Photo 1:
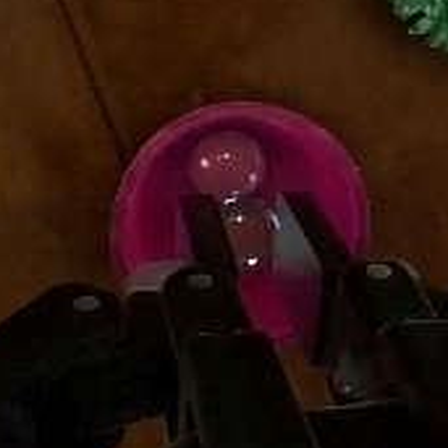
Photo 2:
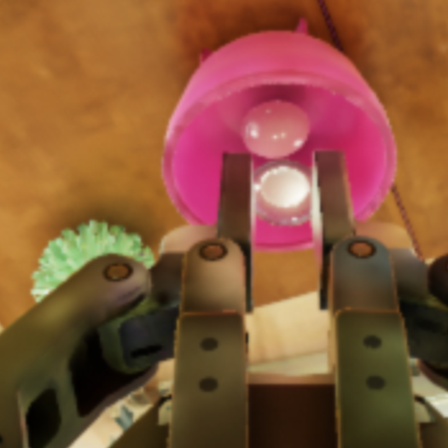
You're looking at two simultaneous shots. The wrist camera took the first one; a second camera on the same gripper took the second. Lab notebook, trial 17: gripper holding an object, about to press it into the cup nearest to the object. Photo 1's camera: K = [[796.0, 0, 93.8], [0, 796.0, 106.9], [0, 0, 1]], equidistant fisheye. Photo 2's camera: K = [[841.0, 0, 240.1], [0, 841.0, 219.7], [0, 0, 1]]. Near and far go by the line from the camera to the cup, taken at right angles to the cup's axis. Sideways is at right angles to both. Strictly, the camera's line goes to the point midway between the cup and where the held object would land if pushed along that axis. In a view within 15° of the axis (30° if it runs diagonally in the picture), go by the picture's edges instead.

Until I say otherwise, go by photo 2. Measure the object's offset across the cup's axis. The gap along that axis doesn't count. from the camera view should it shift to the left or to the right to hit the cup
to the left

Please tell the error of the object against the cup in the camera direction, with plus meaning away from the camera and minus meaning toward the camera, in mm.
+3.0 mm

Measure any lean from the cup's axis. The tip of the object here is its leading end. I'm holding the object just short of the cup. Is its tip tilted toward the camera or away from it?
Away from the camera.

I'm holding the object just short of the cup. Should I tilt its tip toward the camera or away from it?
Toward the camera.

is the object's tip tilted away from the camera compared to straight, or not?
yes
